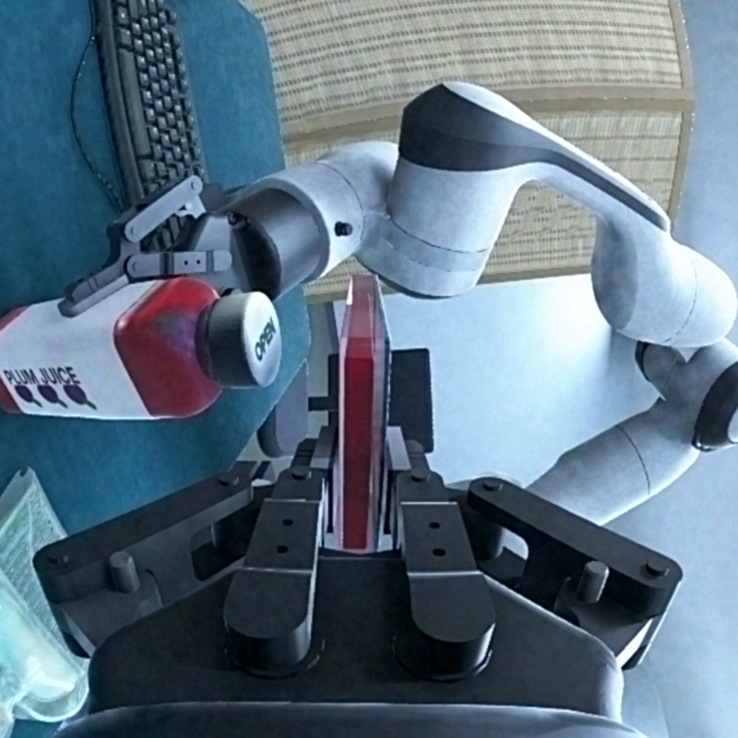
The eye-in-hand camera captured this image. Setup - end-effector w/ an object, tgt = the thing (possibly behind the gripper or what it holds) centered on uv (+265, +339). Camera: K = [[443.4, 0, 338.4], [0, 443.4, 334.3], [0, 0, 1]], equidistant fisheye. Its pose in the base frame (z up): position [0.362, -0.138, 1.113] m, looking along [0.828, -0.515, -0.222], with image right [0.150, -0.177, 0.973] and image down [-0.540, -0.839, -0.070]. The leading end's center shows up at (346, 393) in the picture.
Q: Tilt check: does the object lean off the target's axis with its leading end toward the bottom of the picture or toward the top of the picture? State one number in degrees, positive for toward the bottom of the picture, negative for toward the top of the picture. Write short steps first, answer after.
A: Leading end at (346, 393)
10 mm back along its center line: (369, 394)
If it were straight, that would be at (369, 392)
The difference has a component of 1.8 px toward the bottom of the picture
At about 2.31 px/mm, that's 1.8 / 2.31 = 0.8 mm
Its rear end leans asin(0.8 / 10) = 5° that way, so its leading end points toward the top of the picture
Final answer: -5
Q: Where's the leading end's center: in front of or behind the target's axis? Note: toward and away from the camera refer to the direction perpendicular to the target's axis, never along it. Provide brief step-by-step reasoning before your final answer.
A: Leading end at (346, 393), target at (265, 339)
Gap along the axis ≈ 34.9 mm
Pushed straight on, it lands at (271, 396)
Its miss has a component of 3.0 px away from the viewer
Scale that way ≈ 0.83 px/mm
Offset = 3.0 / 0.83 = 3.6 mm
Final answer: behind
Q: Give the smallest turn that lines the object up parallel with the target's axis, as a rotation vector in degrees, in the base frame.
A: [-10, -6, 0]
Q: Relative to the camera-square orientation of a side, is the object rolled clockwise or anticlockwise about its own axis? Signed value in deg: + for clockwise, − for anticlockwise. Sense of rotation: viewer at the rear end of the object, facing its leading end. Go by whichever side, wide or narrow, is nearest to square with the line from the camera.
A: -23
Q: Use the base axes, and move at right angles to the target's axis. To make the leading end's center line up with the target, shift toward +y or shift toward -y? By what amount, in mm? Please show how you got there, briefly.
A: Move toward the bottom of the picture ≈ -25.9 mm, along [-0.58, -0.81, 0.00]
Move away from the viewer ≈ -3.6 mm, along [0.81, -0.58, 0.00]
y: -25.9 × -0.81 + -3.6 × -0.58 = 23.1 mm
Final answer: +y, 23.1 mm
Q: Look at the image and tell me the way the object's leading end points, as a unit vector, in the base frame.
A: [-0.10, 0.17, -0.98]
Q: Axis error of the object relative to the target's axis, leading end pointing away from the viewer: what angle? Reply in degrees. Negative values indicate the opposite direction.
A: -10
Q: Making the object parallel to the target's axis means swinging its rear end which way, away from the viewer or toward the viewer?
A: toward
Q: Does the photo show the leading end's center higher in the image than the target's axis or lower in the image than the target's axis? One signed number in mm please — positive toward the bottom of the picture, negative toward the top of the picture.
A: 25.9
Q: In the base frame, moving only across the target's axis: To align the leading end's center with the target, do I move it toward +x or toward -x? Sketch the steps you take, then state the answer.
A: Move toward the bottom of the picture ≈ -25.9 mm, along [-0.58, -0.81, 0.00]
Move away from the viewer ≈ -3.6 mm, along [0.81, -0.58, 0.00]
x: -25.9 × -0.58 + -3.6 × 0.81 = 12.1 mm
Final answer: +x
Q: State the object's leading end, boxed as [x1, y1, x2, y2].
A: [338, 274, 351, 574]
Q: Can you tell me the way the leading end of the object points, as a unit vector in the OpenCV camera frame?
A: [-1.00, -0.02, 0.05]
